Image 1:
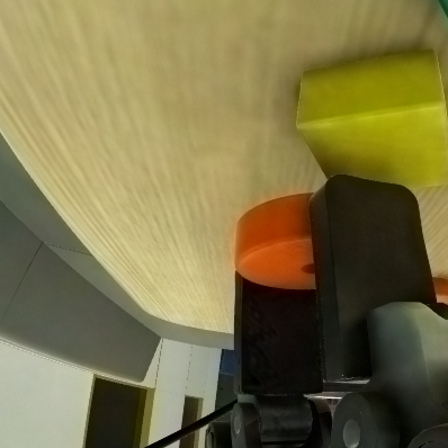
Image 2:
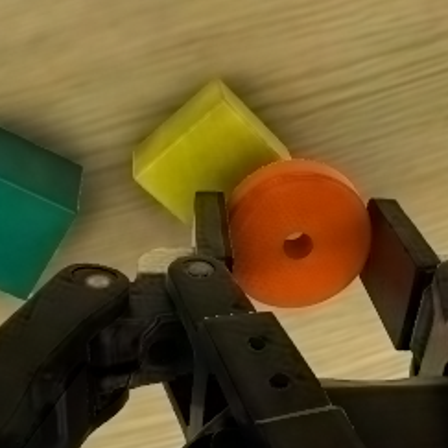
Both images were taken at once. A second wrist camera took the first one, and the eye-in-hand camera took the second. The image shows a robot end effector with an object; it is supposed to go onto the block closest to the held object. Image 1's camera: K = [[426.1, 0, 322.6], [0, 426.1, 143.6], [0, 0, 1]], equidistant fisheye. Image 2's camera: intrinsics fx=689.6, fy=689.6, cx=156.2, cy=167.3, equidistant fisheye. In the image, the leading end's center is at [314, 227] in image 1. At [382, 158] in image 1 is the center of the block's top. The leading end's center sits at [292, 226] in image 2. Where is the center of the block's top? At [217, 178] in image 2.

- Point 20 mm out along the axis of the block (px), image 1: [384, 241]
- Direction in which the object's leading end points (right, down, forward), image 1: [-0.07, -0.82, 0.57]
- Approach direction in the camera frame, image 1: [0.05, -0.81, 0.58]
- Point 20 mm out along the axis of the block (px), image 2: [226, 220]
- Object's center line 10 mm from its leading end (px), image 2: [298, 245]
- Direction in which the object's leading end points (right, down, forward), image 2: [0.01, -0.37, 0.93]
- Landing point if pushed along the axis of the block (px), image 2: [283, 202]
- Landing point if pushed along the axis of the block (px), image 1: [317, 184]

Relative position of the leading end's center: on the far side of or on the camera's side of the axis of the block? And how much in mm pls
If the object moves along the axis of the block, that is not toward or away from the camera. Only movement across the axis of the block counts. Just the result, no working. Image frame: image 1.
12.3 mm to the far side

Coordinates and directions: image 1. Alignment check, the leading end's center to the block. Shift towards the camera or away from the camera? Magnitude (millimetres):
12.3 mm towards

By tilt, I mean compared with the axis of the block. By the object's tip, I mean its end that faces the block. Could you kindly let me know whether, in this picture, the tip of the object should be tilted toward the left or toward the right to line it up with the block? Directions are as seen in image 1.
The tip should be tilted toward the right.

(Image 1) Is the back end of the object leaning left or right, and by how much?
Right, 7°

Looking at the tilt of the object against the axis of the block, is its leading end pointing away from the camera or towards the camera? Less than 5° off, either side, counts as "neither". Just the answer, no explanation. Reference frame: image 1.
neither

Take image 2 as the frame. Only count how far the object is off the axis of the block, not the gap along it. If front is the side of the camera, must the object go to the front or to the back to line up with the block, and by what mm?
To the front, 12.8 mm.

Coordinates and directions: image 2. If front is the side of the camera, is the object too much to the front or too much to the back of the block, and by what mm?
Too much to the back, 12.8 mm.
